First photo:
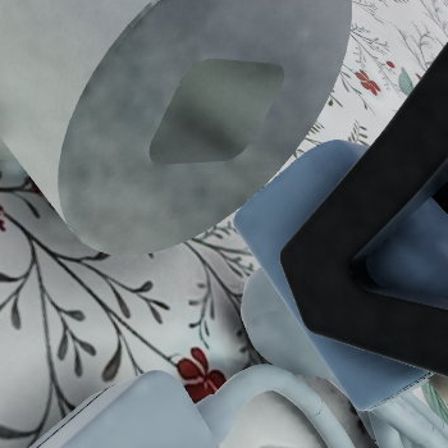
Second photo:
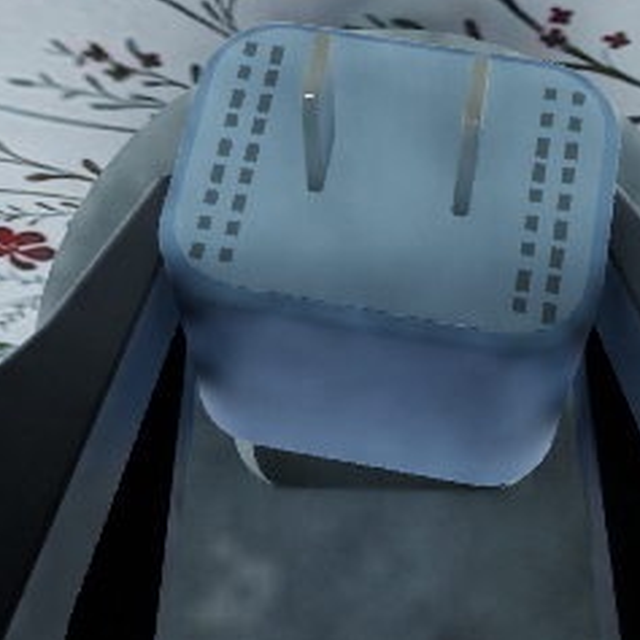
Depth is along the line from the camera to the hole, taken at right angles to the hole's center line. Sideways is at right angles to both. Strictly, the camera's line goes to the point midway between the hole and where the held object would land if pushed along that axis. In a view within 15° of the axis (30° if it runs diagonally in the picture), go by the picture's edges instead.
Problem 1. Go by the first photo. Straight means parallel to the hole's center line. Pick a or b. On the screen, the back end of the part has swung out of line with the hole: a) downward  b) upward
a
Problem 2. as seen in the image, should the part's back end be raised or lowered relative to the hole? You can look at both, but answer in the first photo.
it should be raised.
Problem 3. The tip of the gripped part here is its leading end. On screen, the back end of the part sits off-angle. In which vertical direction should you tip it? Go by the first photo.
Up
